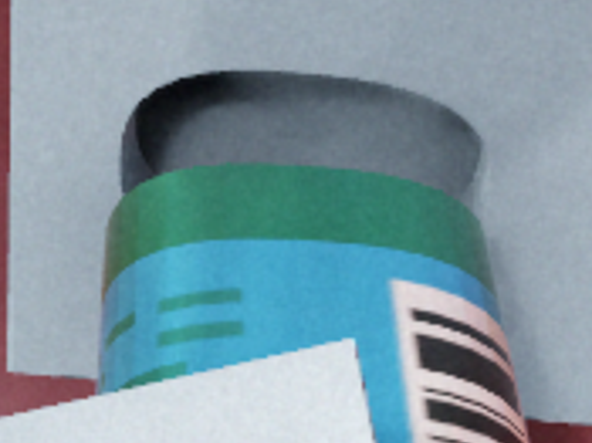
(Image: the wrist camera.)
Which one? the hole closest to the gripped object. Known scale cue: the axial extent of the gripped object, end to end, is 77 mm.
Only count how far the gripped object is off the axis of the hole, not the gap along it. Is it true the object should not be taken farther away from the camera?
Yes

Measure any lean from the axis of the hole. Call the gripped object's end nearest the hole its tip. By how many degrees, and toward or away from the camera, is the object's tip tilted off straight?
9 degrees, toward the camera.

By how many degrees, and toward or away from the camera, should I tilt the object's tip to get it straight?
9 degrees, away from the camera.

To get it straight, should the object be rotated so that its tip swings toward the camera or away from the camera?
Away from the camera

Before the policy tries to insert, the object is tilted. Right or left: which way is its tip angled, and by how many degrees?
Left, 5 degrees
